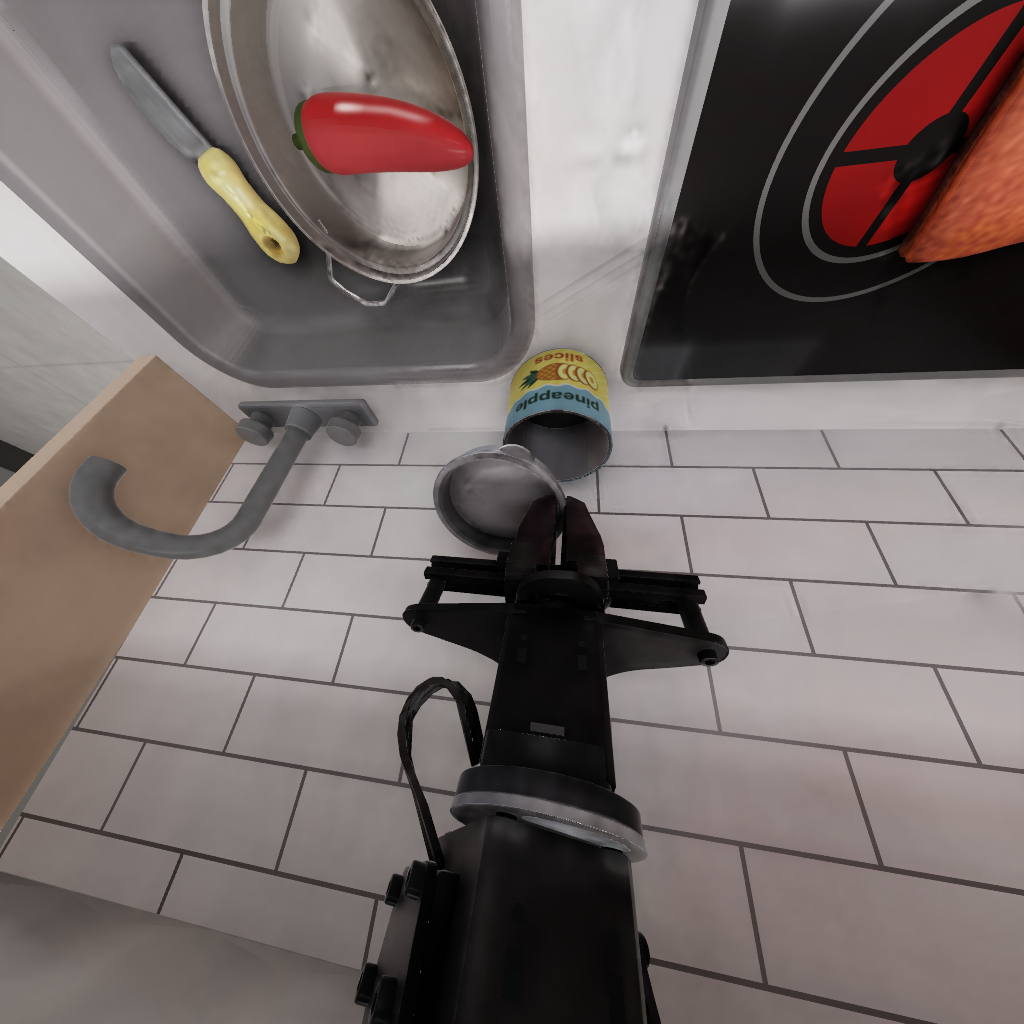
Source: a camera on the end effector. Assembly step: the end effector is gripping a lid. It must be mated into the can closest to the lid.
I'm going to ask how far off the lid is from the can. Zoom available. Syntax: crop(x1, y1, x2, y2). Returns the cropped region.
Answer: crop(330, 230, 660, 560)
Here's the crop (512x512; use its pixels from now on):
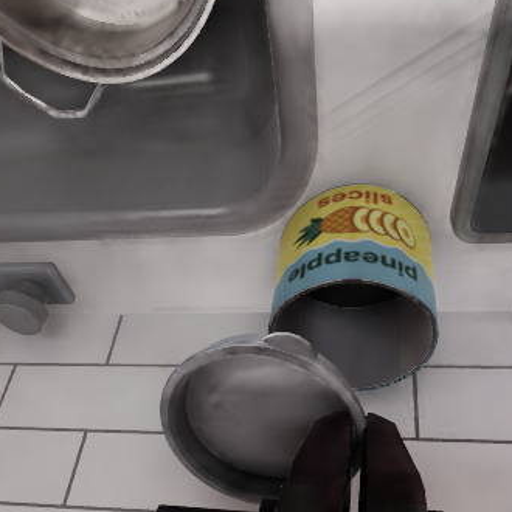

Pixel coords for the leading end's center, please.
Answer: [267, 413]

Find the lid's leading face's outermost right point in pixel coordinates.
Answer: [358, 426]

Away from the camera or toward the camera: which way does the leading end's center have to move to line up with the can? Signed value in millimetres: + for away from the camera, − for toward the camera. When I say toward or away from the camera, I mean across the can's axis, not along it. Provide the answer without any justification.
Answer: 9.3

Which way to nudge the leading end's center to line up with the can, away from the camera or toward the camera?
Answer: away

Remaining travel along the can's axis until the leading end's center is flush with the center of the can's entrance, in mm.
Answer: 39.7 mm

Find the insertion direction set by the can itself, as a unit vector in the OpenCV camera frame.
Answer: [0.10, -0.87, 0.47]

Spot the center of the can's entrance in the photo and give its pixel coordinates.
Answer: [349, 343]

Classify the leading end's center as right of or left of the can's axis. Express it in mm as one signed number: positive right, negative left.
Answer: -26.5

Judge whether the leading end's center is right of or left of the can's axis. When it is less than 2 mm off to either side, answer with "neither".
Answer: left

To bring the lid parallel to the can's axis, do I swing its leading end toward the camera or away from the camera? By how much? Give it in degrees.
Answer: toward, 19°

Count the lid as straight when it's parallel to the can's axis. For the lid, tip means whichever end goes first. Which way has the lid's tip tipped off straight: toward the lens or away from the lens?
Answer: Away from the lens, by 19°.

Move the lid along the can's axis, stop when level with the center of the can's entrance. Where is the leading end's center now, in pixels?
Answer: [280, 321]

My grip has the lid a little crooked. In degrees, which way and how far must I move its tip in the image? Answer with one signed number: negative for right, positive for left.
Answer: 4°

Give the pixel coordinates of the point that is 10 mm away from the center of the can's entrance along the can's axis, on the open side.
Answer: [348, 364]

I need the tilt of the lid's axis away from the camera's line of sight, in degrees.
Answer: 41°

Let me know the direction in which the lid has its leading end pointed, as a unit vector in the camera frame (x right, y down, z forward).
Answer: [0.17, -0.66, 0.73]

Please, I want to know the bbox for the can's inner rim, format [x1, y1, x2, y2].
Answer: [272, 283, 433, 388]
